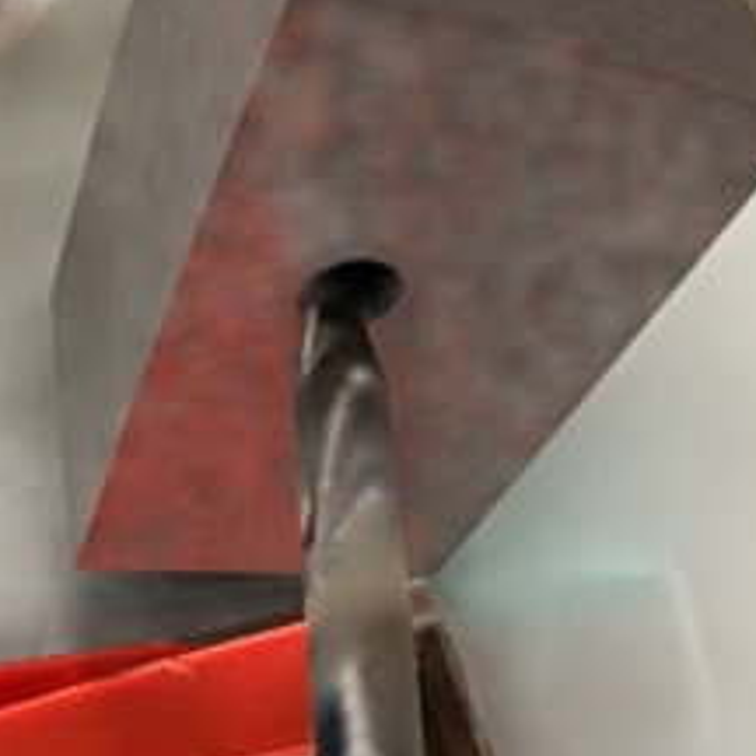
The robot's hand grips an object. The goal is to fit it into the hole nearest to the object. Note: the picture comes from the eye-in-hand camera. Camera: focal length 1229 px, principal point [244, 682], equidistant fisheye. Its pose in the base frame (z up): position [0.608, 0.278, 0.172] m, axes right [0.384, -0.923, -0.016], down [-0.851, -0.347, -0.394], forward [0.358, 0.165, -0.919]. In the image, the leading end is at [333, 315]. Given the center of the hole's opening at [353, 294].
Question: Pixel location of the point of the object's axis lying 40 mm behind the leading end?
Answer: [361, 658]
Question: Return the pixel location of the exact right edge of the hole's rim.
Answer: [403, 282]
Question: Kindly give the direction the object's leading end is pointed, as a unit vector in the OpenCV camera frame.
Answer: [-0.03, -0.93, 0.36]
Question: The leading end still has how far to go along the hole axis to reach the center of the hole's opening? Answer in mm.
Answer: 2.3 mm
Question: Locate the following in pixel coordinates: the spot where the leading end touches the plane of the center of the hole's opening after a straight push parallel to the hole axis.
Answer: [329, 299]
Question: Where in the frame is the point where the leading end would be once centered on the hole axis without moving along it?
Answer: [357, 309]
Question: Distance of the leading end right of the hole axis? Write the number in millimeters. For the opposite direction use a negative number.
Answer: -2.8
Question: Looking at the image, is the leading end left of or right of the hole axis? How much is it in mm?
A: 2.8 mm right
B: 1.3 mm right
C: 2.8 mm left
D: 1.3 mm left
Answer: C
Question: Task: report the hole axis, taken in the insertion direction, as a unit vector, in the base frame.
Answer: [0.86, 0.51, 0.00]
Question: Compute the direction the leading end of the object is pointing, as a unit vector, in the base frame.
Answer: [0.91, 0.41, 0.04]
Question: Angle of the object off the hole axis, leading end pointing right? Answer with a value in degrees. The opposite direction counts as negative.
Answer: 6.6
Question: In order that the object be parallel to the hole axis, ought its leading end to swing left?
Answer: Yes
